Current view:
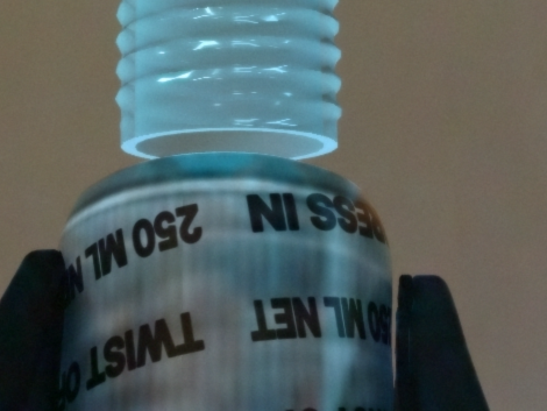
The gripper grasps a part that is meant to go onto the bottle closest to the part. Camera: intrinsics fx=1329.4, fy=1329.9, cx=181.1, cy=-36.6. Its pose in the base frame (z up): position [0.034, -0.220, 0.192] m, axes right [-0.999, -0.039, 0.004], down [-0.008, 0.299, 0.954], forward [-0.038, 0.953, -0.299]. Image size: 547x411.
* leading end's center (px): [223, 213]
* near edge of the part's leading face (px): [222, 146]
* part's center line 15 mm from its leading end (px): [224, 361]
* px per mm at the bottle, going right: 9.2
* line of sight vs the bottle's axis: 80°
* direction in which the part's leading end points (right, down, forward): [0.01, -0.83, 0.55]
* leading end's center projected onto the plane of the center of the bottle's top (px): [222, 135]
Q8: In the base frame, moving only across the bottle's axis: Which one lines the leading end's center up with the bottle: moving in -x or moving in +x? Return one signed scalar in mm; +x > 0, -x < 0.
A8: -1.3
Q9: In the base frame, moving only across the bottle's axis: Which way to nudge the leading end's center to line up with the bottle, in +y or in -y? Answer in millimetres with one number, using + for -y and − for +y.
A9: -7.3
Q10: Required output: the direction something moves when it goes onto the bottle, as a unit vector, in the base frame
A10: [0.00, 0.00, -1.00]
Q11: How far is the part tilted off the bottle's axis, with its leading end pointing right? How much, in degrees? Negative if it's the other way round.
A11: 0
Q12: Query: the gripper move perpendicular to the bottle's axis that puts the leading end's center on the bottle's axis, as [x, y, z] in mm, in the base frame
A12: [-1.3, 7.3, 0.0]
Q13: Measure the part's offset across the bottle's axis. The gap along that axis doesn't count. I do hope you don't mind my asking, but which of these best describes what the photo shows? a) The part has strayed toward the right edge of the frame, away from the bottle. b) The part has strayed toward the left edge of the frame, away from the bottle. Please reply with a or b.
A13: b
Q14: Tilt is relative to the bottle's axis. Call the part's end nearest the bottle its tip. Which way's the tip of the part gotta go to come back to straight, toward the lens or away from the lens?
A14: Toward
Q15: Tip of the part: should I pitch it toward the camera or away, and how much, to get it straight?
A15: Toward, 16°
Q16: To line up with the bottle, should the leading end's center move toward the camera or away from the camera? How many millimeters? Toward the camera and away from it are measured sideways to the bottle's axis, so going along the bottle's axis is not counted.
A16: away, 7.4 mm
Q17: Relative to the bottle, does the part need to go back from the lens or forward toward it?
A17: Back from the lens, 7.4 mm.
